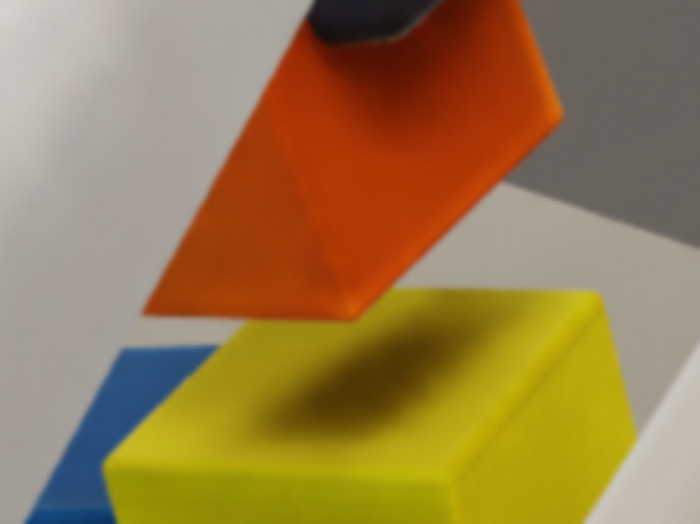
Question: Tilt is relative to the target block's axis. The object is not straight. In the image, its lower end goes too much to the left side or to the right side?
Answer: right
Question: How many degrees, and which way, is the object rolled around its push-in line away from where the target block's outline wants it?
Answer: 9.5° clockwise.
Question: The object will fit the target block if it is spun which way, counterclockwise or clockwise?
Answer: counterclockwise
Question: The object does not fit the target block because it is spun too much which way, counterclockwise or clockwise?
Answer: clockwise
